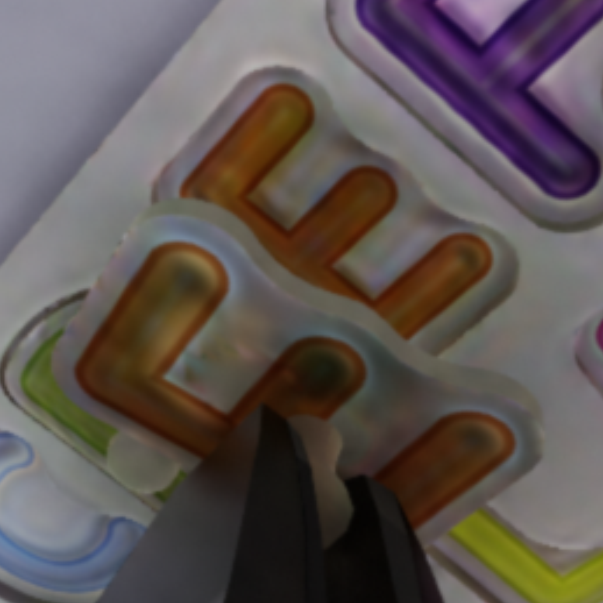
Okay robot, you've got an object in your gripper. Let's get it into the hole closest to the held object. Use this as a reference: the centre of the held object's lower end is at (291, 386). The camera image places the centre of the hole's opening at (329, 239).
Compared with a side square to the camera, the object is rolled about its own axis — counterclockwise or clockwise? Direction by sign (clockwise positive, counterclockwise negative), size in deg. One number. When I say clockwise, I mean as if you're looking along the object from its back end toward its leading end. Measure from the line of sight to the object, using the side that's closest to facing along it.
+21
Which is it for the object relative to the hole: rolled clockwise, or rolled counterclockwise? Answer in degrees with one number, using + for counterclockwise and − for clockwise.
+7
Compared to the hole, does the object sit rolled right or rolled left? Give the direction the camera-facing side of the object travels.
left
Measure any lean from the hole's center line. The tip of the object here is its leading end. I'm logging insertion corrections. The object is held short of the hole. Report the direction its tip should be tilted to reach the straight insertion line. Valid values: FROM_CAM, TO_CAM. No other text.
FROM_CAM
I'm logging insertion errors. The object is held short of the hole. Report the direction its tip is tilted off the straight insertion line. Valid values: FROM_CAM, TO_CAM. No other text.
TO_CAM
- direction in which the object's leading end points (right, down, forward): [0.20, -0.53, 0.82]
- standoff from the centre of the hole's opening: 31.4 mm
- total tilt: 8°
